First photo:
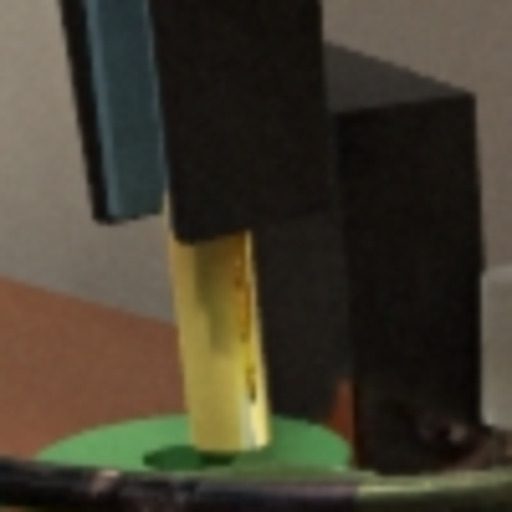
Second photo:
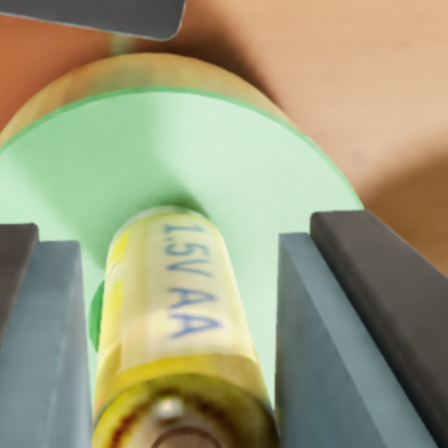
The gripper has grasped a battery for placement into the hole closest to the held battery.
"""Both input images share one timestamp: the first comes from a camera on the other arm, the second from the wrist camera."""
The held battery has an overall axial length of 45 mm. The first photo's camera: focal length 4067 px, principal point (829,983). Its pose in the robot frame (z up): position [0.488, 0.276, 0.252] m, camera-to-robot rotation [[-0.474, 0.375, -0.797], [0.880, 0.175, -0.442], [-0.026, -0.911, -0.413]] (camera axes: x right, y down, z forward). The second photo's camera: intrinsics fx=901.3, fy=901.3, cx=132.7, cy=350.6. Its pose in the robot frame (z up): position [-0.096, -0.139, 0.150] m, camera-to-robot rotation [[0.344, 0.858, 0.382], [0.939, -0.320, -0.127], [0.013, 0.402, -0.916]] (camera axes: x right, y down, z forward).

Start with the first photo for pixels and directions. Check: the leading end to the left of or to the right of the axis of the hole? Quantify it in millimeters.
Right, 7.4 mm
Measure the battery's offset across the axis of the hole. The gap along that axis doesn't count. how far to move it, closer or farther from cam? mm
closer, 3.4 mm
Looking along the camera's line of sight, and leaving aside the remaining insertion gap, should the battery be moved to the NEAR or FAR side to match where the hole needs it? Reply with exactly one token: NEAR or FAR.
NEAR
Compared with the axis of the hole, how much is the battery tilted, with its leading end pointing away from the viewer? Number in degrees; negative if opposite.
0
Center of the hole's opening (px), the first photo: (188,458)
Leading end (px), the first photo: (230,443)
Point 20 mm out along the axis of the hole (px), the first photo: (177,346)
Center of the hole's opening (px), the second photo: (157,321)
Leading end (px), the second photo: (167,262)
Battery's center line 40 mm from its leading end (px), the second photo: (184,428)
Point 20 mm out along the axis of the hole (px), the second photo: (164,394)
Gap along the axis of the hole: 1.3 mm
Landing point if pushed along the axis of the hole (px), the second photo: (166,258)
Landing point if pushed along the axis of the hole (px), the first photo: (230,450)
